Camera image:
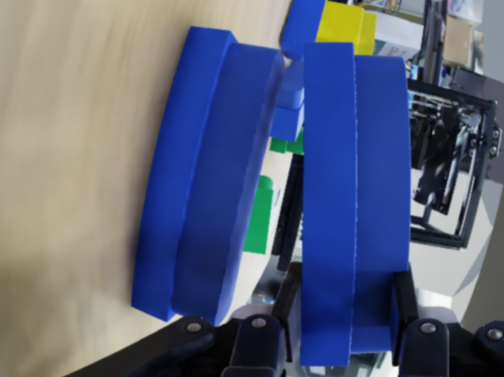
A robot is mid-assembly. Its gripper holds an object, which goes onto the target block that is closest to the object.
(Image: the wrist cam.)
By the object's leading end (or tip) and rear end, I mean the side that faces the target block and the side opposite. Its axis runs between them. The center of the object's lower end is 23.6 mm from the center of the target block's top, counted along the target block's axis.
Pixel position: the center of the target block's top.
[249, 194]
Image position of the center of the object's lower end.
[304, 207]
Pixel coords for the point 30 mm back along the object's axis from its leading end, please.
[378, 207]
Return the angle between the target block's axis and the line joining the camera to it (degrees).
78.0 degrees
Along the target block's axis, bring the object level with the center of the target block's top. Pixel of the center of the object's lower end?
[247, 193]
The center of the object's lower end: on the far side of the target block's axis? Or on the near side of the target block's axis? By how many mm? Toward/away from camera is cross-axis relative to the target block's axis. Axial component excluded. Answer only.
near side, 3 mm
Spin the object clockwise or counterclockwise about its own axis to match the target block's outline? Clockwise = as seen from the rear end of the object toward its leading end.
counterclockwise
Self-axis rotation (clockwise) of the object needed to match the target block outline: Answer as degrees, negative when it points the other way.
-1.8
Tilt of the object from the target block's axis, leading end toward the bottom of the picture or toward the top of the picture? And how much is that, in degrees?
down, 12.6 degrees
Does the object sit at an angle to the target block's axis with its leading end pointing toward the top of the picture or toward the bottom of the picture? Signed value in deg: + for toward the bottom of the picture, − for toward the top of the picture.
12.6
